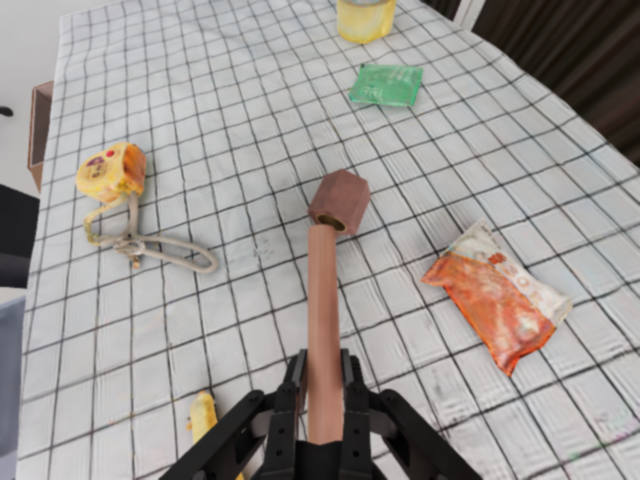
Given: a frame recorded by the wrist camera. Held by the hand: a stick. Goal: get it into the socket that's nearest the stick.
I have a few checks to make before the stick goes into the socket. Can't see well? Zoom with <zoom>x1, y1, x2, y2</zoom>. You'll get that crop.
<zoom>220, 190, 370, 340</zoom>
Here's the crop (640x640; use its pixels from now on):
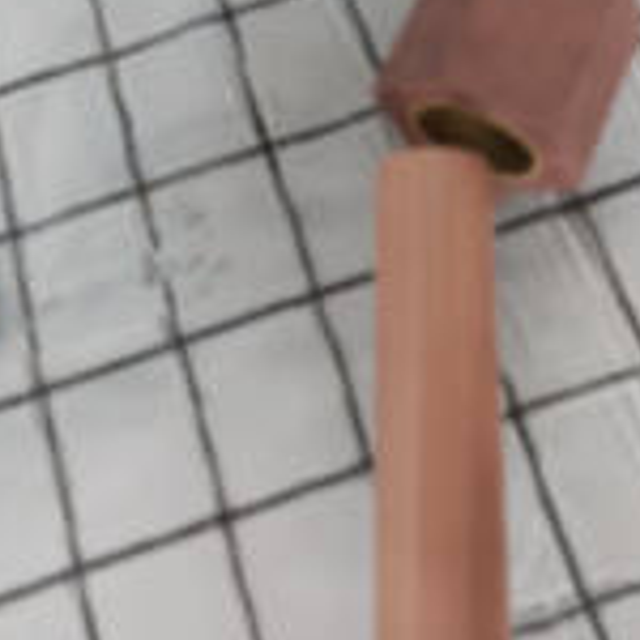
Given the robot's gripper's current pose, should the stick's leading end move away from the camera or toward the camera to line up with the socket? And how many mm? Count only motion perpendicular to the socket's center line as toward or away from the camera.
Unclear from this view: somewhere between 5 mm toward and 6 mm away. A closer look or another angle would help.
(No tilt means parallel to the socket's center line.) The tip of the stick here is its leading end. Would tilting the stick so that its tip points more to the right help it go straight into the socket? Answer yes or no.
yes
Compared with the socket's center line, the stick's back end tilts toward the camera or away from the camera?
toward
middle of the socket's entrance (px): (474, 142)
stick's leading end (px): (432, 166)
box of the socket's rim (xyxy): [416, 106, 534, 174]
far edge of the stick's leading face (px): (425, 187)
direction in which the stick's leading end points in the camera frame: [-0.02, -0.95, 0.32]
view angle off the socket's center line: 68°
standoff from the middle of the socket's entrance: 8 mm
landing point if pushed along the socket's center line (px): (446, 135)
